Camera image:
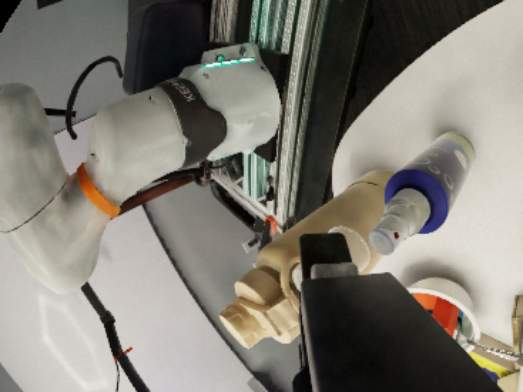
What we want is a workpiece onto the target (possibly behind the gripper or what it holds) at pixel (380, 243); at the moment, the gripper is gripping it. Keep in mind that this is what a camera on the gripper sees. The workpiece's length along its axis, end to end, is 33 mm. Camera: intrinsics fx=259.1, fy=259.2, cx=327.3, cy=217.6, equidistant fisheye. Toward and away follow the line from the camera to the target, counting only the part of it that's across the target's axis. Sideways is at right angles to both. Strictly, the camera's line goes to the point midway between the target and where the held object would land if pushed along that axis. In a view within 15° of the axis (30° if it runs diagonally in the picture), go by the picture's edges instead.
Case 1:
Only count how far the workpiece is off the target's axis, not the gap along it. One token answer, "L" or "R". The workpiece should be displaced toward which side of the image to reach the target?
R
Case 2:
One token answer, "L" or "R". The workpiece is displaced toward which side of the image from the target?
L
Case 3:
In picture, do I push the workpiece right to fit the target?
Yes
